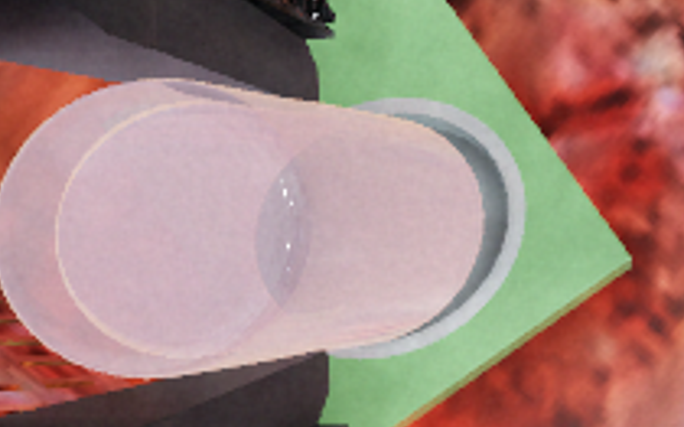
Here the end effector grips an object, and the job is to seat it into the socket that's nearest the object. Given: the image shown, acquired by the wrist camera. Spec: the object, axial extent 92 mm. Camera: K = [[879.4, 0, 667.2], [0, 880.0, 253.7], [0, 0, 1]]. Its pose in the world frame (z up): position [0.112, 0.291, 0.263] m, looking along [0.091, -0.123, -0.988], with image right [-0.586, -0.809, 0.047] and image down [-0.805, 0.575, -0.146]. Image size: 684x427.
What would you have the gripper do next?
Tilt the object's back end 6° right and 10° up in the image, pivoting on its leading end. Move the object 2.4 mm right and 3.1 mm up in the image. Then slide it straight in.
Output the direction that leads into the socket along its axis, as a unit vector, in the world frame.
[0.00, 0.00, -1.00]
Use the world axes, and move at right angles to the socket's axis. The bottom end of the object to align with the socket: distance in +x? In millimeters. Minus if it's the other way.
1.1
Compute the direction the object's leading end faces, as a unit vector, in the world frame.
[0.08, -0.19, -0.98]
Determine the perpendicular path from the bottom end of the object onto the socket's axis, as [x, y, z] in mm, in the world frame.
[1.1, -3.8, 0.0]
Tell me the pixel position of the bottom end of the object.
(366, 231)
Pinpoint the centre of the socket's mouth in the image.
(384, 225)
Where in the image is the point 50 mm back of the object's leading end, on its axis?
(268, 232)
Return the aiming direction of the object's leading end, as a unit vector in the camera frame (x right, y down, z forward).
[0.06, -0.03, 1.00]
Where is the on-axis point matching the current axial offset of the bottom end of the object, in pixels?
(376, 219)
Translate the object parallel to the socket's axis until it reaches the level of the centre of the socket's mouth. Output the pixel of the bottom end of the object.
(374, 236)
